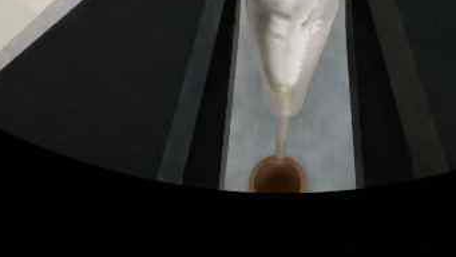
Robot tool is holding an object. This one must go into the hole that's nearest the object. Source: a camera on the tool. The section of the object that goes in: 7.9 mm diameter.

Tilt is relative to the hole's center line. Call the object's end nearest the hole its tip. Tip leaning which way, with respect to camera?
Toward the camera.
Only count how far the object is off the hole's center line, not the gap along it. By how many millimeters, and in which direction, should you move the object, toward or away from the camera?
5 mm toward the camera
